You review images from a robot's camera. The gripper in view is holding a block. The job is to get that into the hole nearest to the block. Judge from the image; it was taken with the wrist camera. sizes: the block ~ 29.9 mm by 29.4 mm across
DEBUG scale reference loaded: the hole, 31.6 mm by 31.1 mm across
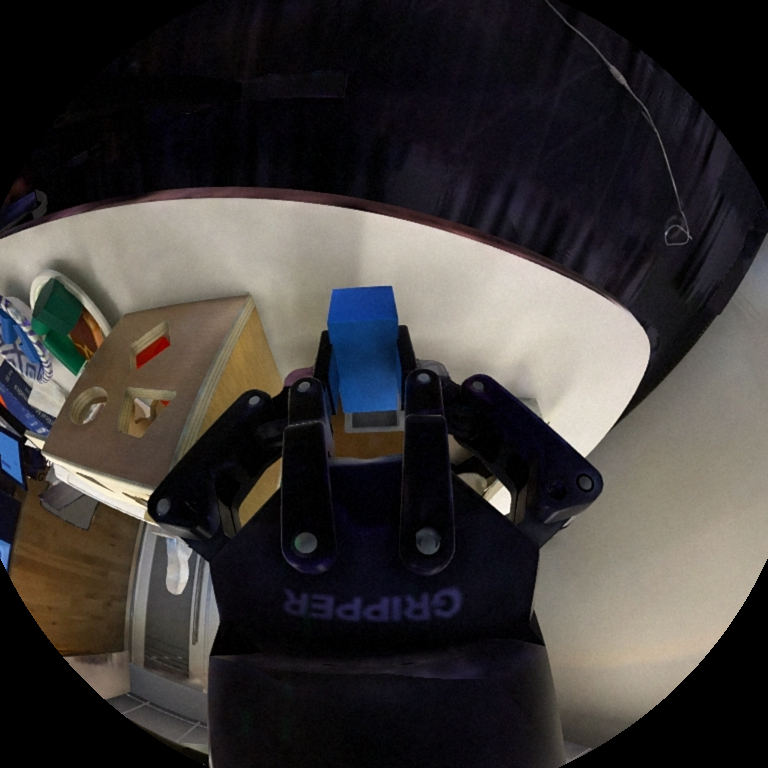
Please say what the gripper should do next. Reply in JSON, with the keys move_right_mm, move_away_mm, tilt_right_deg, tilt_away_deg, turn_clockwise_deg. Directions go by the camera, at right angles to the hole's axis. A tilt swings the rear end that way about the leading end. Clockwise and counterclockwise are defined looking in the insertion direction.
{"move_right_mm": 2.3, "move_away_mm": 0.4, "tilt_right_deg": 1, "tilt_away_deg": -16, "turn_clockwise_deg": 1}
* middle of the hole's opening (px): (373, 403)
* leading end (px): (369, 391)
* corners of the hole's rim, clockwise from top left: (349, 382), (396, 381), (399, 426), (349, 428)
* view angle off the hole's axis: 24°
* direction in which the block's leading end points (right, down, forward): [0.02, 0.69, 0.73]
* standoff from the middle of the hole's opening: 18.4 mm
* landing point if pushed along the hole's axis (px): (370, 404)
